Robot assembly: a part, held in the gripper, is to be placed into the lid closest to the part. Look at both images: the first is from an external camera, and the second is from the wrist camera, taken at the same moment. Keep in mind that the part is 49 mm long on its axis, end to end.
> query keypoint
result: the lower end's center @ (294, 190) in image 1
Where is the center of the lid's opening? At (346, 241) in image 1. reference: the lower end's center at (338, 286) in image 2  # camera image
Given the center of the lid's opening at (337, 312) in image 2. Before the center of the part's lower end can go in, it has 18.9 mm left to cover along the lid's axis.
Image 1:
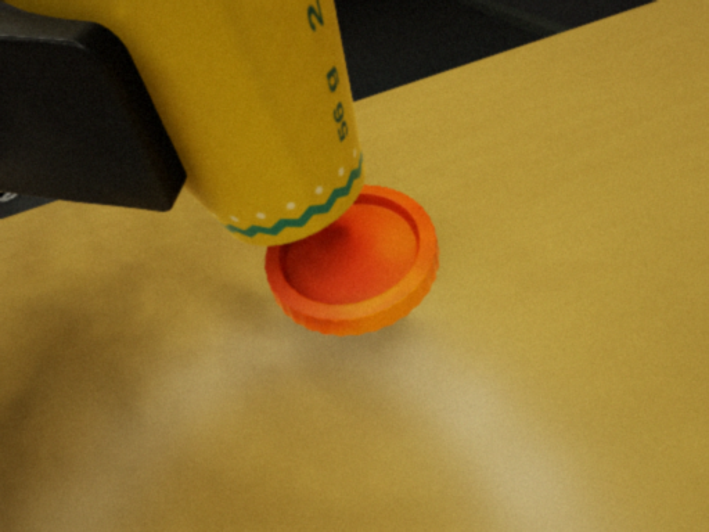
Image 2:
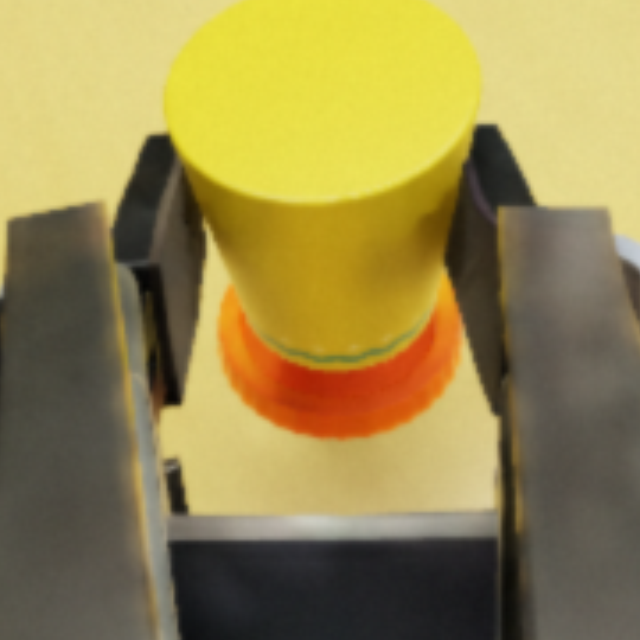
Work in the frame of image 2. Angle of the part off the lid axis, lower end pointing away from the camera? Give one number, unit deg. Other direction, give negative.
+6

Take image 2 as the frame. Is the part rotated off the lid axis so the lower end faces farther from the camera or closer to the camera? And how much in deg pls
Farther, 6°

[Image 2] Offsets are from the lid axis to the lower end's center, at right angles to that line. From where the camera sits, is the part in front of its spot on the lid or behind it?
in front

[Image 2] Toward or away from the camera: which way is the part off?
Toward the camera

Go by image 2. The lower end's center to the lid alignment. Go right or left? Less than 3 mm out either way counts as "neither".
neither
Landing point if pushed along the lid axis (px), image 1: (316, 243)
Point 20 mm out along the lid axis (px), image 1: (329, 183)
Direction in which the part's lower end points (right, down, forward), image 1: [0.27, 0.60, 0.75]
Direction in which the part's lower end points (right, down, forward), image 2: [0.12, 0.56, 0.82]

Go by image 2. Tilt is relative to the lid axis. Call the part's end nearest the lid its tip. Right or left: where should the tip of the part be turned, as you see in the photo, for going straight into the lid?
left
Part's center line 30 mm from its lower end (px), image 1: (214, 40)
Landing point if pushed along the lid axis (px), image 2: (341, 348)
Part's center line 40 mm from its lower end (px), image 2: (323, 127)
